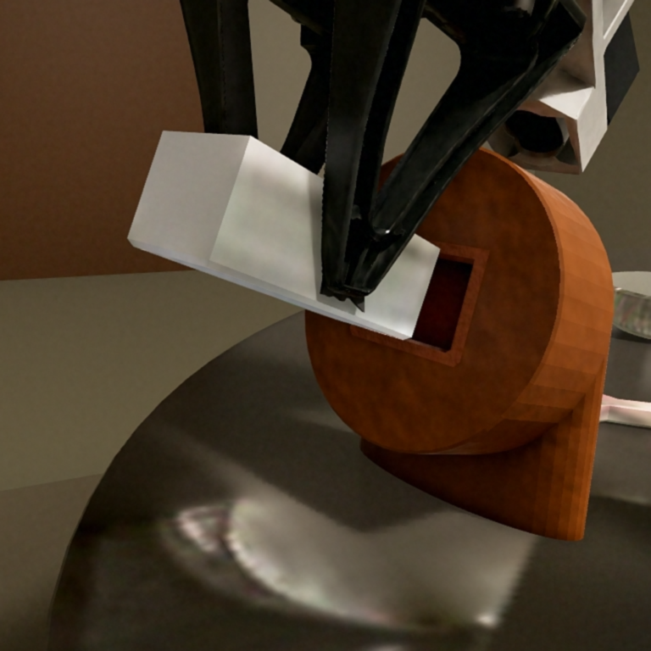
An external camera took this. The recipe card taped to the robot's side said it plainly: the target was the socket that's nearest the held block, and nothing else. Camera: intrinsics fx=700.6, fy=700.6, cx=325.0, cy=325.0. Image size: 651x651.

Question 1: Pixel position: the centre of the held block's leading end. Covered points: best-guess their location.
[378, 284]
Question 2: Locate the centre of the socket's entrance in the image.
[413, 295]
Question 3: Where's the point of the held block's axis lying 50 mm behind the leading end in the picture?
[237, 220]
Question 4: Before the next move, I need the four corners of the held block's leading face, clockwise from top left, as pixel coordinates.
[350, 232], [440, 248], [410, 341], [323, 315]
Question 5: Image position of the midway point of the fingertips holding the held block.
[291, 272]
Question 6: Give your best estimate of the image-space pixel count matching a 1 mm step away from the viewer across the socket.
3.0
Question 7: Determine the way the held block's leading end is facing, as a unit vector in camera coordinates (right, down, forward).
[0.64, 0.22, 0.73]
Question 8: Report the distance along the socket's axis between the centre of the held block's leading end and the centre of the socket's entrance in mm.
10.7 mm
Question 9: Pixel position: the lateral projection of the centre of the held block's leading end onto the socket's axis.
[388, 288]
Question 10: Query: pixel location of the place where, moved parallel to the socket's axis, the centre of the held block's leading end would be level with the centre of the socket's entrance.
[403, 291]
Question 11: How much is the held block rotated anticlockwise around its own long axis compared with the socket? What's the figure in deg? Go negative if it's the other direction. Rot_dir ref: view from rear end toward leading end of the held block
0
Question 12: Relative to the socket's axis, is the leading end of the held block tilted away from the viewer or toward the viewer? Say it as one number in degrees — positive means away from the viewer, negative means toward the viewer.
1
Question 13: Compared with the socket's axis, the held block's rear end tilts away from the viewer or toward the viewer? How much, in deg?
Toward, 1 deg
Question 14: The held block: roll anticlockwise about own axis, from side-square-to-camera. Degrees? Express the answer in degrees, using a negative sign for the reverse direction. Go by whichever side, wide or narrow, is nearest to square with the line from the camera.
8
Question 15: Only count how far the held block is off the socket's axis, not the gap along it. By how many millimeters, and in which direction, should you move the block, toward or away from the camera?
3.6 mm toward the camera
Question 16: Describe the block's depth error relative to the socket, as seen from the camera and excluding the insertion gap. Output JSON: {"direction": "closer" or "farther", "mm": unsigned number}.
{"direction": "farther", "mm": 3.6}
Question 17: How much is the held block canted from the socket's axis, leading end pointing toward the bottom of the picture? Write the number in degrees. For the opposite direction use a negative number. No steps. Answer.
5
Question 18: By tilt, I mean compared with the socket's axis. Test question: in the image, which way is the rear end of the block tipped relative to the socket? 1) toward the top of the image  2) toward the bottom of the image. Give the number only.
1
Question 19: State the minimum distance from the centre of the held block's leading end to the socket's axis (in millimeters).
3.6 mm
